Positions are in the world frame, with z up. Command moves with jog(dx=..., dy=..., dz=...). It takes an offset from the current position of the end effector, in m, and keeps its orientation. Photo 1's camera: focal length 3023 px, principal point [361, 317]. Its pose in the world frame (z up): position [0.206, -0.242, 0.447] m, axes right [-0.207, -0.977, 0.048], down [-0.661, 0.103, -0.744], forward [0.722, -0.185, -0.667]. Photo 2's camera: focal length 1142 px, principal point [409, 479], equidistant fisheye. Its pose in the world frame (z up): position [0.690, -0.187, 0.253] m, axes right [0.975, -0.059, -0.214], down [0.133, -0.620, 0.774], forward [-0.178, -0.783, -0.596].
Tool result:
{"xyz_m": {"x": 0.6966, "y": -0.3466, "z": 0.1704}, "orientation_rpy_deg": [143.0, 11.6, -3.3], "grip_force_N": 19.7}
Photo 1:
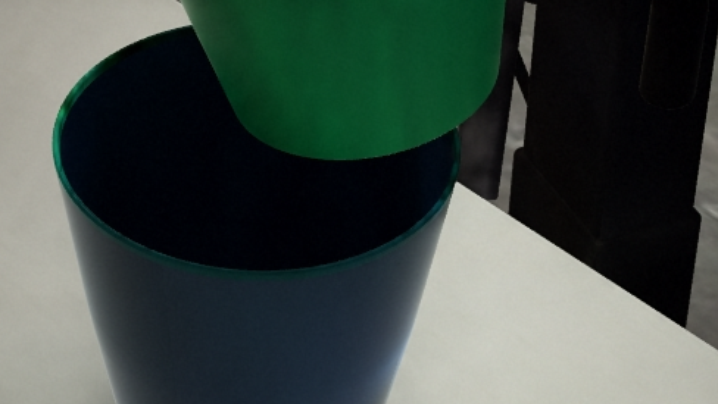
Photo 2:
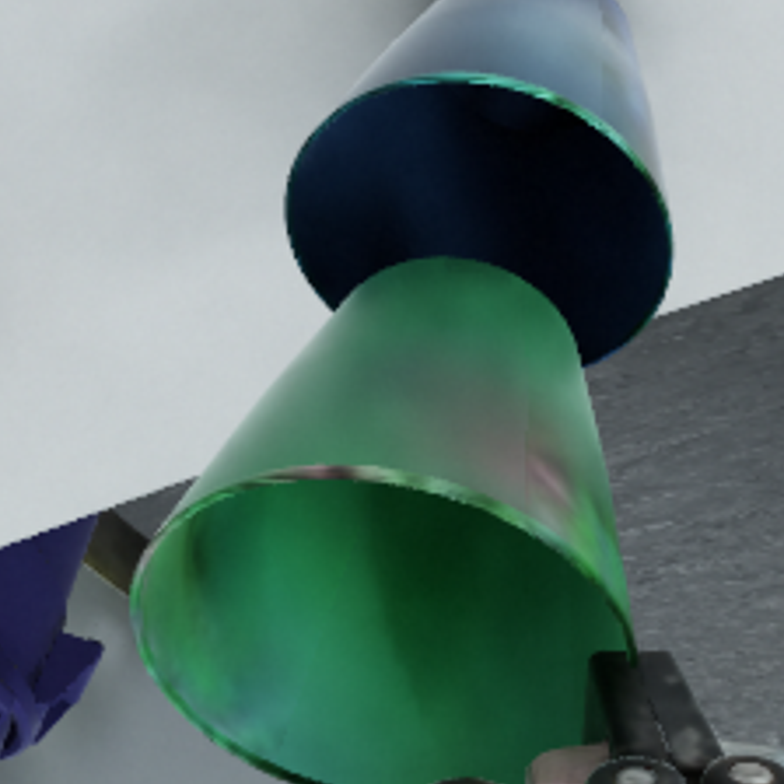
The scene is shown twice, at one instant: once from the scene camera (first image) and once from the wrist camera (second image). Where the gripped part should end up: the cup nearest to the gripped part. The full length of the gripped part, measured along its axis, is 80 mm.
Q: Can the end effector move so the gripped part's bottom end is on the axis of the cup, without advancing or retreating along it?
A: jog(dx=0.0024, dy=0.0201, dz=0.0000)
